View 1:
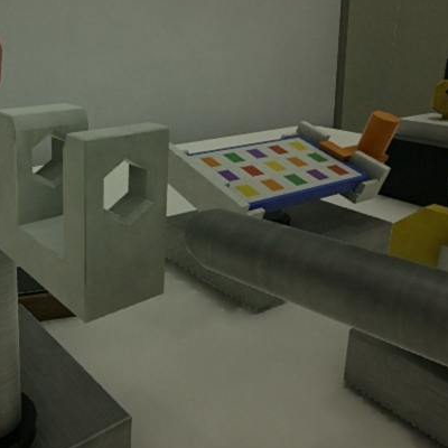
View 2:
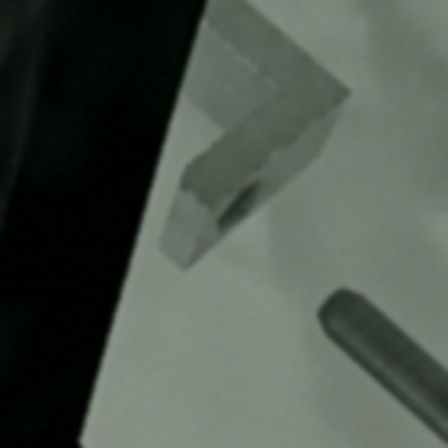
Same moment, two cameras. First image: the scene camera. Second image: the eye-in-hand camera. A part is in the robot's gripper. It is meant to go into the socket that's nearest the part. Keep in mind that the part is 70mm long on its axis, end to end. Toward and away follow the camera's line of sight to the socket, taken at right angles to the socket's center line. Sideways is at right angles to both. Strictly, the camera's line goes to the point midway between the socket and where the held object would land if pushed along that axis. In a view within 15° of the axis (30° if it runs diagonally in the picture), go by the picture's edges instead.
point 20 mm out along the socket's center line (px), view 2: [344, 298]

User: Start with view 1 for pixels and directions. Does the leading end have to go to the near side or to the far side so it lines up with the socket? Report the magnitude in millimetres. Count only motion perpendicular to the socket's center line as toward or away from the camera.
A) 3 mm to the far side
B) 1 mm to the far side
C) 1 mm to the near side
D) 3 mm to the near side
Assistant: A

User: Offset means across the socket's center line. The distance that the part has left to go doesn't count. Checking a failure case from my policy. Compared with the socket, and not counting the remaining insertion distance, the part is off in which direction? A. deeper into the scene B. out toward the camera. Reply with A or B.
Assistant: B
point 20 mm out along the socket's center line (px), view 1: [223, 230]
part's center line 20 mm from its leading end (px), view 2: [432, 394]
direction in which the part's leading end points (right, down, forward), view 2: [-0.73, -0.63, 0.26]

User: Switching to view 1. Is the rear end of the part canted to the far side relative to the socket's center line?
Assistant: yes

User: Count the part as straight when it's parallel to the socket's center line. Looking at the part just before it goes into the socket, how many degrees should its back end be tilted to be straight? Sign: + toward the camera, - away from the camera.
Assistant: +3.0°

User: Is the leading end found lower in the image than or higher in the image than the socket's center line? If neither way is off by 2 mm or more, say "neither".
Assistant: neither

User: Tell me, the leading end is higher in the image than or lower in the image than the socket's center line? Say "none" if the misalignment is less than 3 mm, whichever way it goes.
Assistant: none
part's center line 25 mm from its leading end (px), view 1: [413, 305]
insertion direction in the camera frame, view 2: [-0.74, -0.66, 0.17]
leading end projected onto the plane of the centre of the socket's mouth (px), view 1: [113, 194]

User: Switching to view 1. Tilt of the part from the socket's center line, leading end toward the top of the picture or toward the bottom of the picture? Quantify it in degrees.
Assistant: down, 4.4 deg

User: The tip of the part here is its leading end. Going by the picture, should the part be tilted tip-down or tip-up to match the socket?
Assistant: tip-up
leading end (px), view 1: [197, 231]
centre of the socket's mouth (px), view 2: [241, 204]
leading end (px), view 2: [329, 301]
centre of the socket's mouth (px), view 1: [129, 190]
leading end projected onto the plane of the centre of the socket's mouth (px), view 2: [236, 216]

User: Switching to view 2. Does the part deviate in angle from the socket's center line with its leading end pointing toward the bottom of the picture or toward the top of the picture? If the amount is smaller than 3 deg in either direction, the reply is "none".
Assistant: none

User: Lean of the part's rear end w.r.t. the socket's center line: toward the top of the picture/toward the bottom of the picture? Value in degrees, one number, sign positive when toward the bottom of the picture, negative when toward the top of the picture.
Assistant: -0.4
